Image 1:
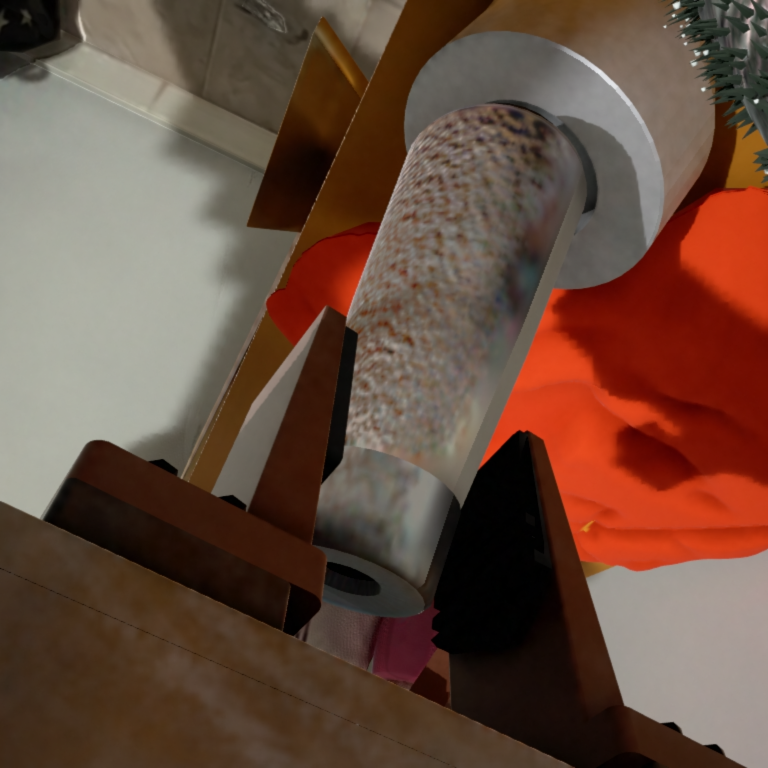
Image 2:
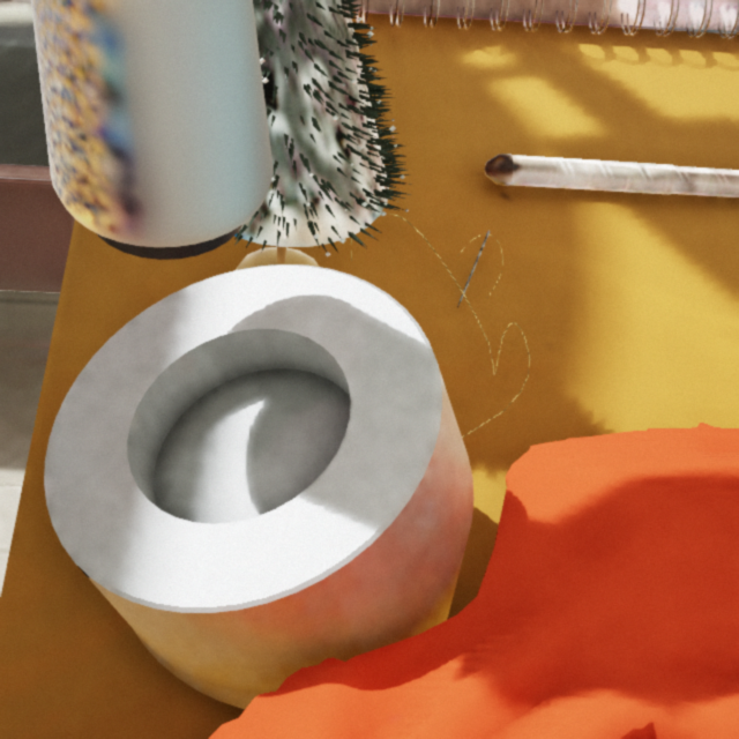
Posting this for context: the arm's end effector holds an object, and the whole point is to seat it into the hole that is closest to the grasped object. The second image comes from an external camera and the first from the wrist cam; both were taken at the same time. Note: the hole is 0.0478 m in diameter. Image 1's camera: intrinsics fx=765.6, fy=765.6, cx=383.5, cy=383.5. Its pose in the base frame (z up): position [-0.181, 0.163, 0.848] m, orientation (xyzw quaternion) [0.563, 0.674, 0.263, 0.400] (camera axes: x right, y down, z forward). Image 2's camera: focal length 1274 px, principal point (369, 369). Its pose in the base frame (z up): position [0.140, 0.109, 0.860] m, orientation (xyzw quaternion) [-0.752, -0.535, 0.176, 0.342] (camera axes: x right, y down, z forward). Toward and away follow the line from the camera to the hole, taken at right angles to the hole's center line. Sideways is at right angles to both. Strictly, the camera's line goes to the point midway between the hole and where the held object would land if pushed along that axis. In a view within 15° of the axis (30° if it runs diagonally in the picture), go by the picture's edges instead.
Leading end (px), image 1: (503, 159)
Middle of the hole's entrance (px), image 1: (521, 175)
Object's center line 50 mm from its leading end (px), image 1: (447, 311)
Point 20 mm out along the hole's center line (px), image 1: (487, 213)
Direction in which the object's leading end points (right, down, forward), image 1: [0.32, -0.78, 0.54]
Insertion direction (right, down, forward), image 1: [0.57, -0.67, 0.47]
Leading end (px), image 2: (168, 209)
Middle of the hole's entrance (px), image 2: (237, 421)
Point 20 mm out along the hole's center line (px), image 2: (204, 363)
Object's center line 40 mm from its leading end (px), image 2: (148, 34)
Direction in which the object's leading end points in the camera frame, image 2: [-0.03, 0.69, 0.72]
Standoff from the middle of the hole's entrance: 32.1 mm
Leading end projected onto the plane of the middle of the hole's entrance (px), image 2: (220, 309)
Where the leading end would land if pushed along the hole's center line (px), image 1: (565, 93)
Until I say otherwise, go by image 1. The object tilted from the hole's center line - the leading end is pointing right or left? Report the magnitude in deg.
Left, 15.1°
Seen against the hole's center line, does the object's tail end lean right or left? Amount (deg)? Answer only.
Right, 15.1°
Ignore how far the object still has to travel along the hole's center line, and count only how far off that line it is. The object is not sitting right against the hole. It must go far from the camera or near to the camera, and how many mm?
Far from the camera, by 30.9 mm.
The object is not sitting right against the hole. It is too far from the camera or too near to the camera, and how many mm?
Too near to the camera, by 30.9 mm.
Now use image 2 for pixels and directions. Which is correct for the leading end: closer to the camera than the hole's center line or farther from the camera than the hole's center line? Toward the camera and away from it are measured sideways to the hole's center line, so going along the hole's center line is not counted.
Farther
